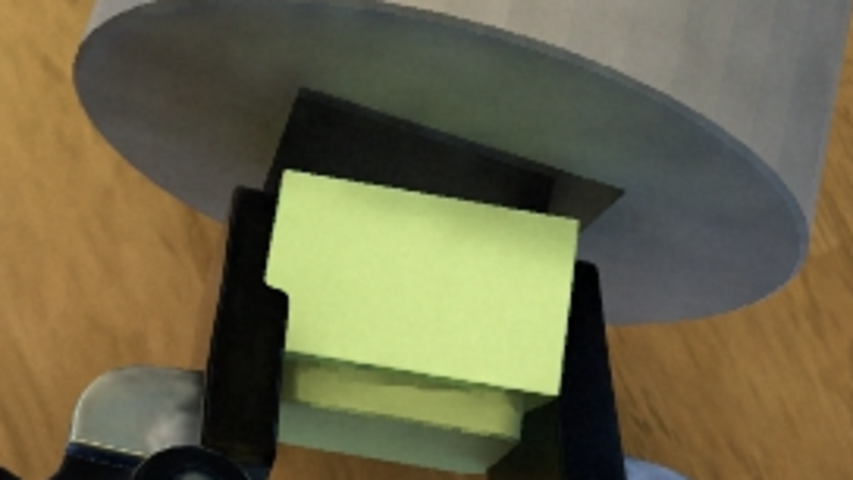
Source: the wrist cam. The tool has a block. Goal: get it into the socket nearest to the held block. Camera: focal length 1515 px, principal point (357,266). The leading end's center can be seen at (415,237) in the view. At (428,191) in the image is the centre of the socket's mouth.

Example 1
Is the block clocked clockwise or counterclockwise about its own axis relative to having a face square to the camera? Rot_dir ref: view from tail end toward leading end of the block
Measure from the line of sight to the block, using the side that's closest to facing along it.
clockwise

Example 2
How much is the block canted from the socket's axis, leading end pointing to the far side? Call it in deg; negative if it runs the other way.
-1

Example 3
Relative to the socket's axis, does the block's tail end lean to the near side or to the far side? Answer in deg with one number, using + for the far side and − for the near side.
1

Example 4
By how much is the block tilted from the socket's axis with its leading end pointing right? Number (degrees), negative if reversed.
-6

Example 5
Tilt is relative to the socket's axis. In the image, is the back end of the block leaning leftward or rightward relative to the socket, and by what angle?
Rightward, 6°

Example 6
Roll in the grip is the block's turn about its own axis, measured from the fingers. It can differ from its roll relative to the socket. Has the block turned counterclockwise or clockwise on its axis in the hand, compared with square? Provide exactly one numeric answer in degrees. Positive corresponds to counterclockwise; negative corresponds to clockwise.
8

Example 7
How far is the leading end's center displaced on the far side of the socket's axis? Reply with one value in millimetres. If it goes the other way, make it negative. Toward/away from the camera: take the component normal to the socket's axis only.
-2.4

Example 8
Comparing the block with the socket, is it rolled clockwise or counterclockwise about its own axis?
counterclockwise

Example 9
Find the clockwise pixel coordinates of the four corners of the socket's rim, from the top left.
(300,85), (627,191), (531,277), (260,192)

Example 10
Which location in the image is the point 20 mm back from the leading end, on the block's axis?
(390,406)

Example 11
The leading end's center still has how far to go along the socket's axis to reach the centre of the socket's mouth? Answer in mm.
6.8 mm

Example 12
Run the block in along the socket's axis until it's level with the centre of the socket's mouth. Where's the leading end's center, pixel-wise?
(429,184)
